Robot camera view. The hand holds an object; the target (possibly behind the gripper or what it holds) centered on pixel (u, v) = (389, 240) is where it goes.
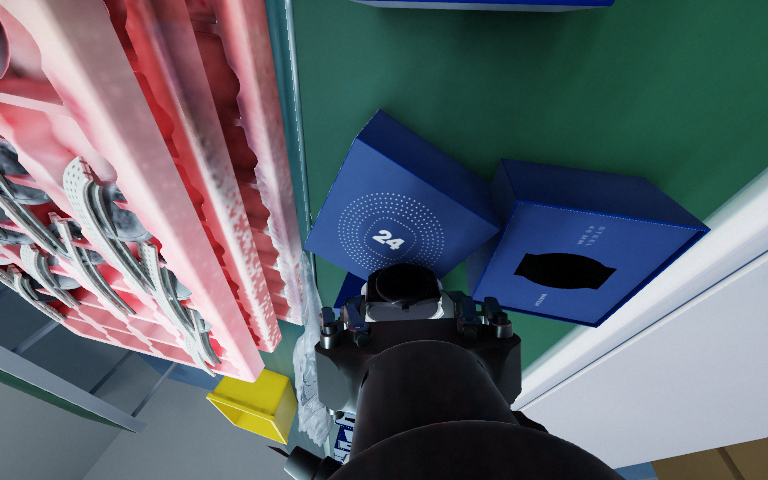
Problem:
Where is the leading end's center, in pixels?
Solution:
(400, 264)

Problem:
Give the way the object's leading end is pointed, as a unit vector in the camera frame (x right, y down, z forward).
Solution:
[-0.03, -0.63, 0.78]

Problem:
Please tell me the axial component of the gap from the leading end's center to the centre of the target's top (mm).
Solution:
7.1

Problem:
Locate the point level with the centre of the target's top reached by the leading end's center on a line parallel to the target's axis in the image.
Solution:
(401, 259)

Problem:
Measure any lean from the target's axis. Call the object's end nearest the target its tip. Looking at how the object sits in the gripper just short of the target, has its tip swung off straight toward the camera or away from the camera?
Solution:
Its tip has swung 3° away from the camera.

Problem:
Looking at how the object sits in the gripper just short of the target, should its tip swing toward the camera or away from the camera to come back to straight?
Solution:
Its tip should swing 3° toward the camera.

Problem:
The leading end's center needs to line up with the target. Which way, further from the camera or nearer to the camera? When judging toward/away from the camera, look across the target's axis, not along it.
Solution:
nearer

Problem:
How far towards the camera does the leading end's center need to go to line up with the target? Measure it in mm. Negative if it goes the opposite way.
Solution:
19.4

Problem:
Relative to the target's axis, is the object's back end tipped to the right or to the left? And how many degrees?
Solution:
13° right

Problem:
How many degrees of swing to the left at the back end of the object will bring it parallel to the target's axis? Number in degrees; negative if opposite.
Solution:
13
